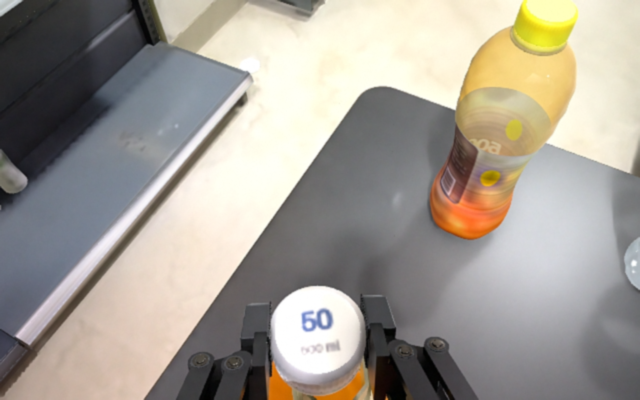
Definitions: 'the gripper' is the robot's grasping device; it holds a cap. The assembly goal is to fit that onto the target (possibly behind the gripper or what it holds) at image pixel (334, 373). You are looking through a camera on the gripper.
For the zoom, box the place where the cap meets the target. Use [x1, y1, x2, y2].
[230, 230, 400, 400]
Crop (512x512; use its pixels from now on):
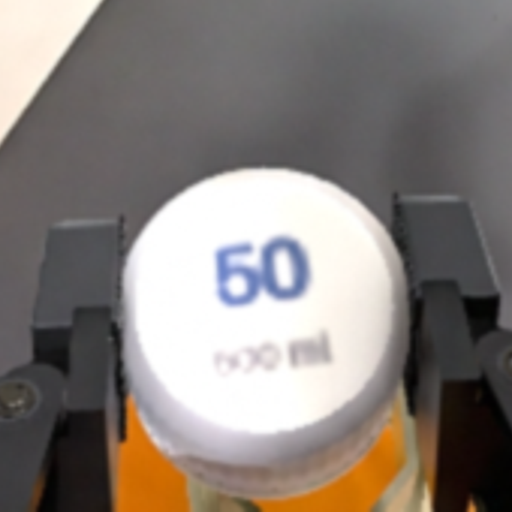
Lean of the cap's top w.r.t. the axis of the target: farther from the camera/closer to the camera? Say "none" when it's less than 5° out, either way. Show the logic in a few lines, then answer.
Bottom at (264, 356)
20 mm back along its center line: (263, 301)
If it were straight, that would be at (260, 299)
The difference has a component of 2.6 px closer to the camera
At about 9.12 px/mm, that's 2.6 / 9.12 = 0.3 mm
Its top leans asin(0.3 / 20) = 1° that way, so its bottom points farther from the camera
So: none
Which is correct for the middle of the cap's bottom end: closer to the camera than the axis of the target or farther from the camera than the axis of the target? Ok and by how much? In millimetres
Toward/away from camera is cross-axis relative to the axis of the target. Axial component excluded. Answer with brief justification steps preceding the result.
Bottom at (264, 356), target at (313, 431)
Gap along the axis ≈ 11.6 mm
Pushed straight on, it lands at (266, 385)
Its miss has a component of 47.7 px farther from the camera
Scale that way ≈ 8.22 px/mm
Offset = 47.7 / 8.22 = 5.8 mm
So: 5.8 mm farther
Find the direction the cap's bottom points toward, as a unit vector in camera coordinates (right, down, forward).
[0.00, 0.54, 0.84]
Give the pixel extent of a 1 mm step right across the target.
8.2
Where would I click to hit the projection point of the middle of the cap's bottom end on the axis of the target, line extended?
(314, 405)
